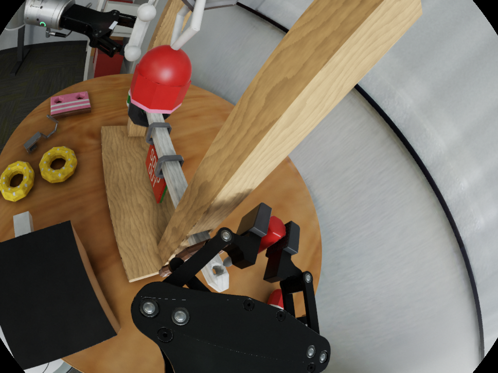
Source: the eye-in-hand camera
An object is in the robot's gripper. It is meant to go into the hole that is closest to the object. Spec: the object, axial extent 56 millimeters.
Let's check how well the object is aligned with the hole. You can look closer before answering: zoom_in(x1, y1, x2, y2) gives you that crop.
zoom_in(180, 220, 280, 320)
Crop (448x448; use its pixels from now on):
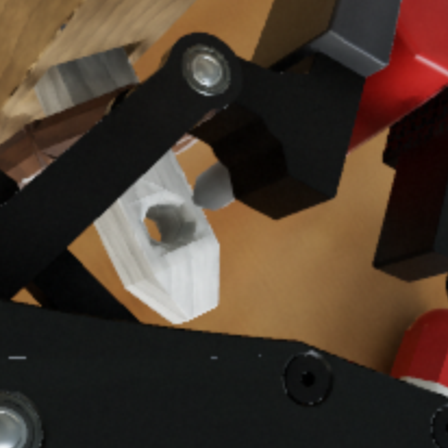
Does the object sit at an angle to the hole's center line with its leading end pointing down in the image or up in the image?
down
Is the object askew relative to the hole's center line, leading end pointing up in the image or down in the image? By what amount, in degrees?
down, 7°
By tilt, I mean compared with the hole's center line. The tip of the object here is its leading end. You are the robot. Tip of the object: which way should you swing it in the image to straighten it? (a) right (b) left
a
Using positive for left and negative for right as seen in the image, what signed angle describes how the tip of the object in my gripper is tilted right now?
4°
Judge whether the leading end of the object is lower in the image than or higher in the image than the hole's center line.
higher
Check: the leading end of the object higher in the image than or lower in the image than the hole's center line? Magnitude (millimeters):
higher, 3.2 mm
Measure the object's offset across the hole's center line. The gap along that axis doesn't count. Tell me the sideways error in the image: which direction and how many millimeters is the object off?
Right, 3.4 mm
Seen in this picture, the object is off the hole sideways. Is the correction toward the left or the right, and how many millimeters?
Toward the left, 3.4 mm
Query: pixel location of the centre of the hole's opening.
(168,220)
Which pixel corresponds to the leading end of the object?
(198,200)
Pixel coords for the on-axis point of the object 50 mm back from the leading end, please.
(405,48)
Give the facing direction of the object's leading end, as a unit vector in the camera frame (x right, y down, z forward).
[-0.58, 0.62, 0.53]
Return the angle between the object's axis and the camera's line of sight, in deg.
38°
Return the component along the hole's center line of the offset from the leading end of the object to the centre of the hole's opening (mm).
3.5 mm
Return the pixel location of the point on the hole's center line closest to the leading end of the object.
(177,215)
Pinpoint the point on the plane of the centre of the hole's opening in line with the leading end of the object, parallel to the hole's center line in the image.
(189,205)
